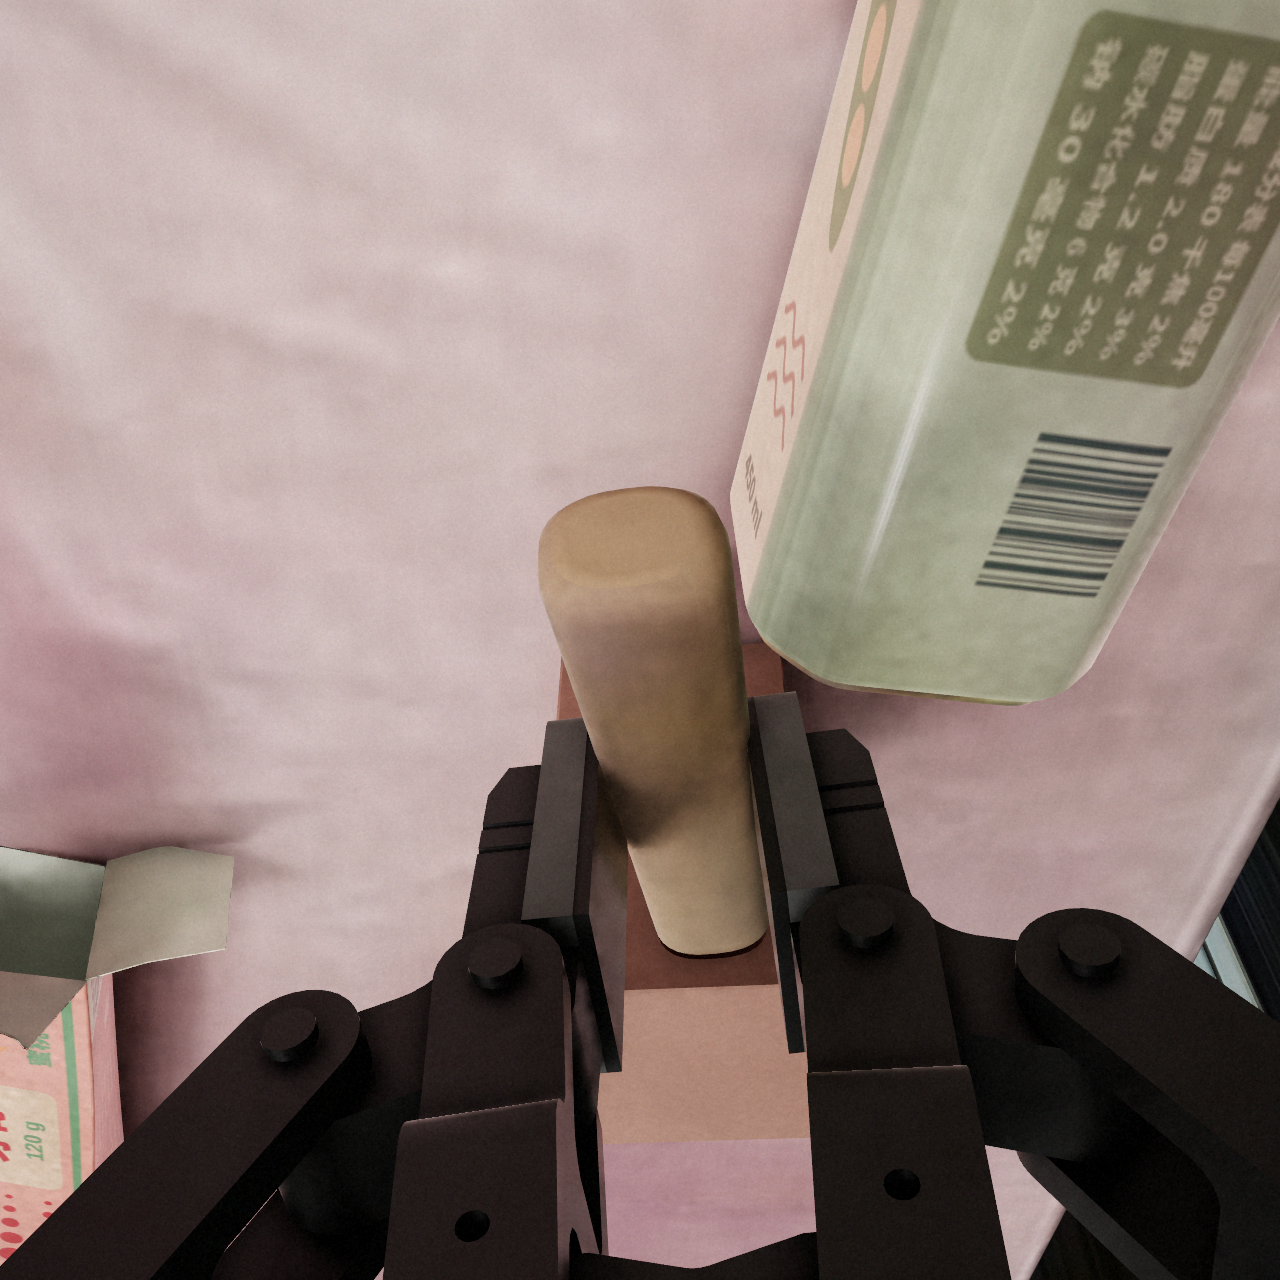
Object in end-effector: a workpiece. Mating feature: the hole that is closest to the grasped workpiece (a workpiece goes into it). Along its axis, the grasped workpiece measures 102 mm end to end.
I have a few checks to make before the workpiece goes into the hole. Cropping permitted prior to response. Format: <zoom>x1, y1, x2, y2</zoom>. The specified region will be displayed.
<zoom>150, 270, 940, 1060</zoom>
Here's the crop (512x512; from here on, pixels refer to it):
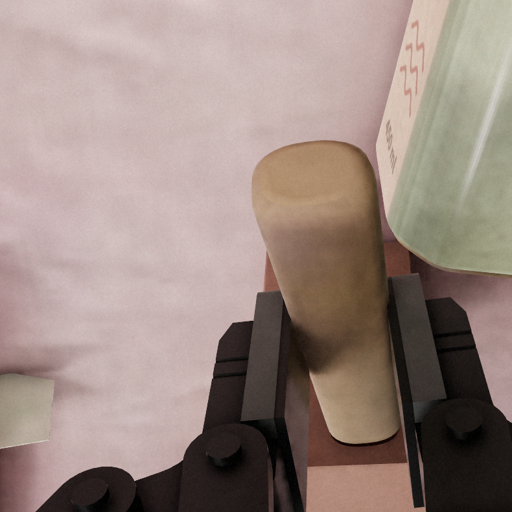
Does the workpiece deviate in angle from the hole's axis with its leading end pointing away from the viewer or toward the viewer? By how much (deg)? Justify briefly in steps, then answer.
If it were straight, the workpiece would be seen about 36° from end-on
It's seen about 19° from end-on
Its back end leans 36 - 19 = 17° toward the viewer, so its leading end points away from the viewer
Answer: away, 17 degrees
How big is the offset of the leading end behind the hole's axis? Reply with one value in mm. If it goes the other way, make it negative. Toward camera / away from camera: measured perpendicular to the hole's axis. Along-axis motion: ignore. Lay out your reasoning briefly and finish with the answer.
Leading end at (364, 417), hole at (364, 423)
Gap along the axis ≈ 16.9 mm
Pushed straight in, it lands at (367, 458)
Its miss has a component of 35.2 px toward the viewer
Scale that way ≈ 3.28 px/mm
Offset = 35.2 / 3.28 = 10.7 mm
Answer: -10.7
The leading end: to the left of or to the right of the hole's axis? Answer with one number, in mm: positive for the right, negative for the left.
0.2
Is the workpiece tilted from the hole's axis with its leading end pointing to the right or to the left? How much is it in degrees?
right, 3 degrees
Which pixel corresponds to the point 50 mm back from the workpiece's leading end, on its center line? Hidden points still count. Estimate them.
(345, 330)
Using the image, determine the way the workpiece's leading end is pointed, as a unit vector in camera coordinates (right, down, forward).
[0.12, 0.51, 0.85]
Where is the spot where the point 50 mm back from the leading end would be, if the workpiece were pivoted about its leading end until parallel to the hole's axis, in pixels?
(353, 266)
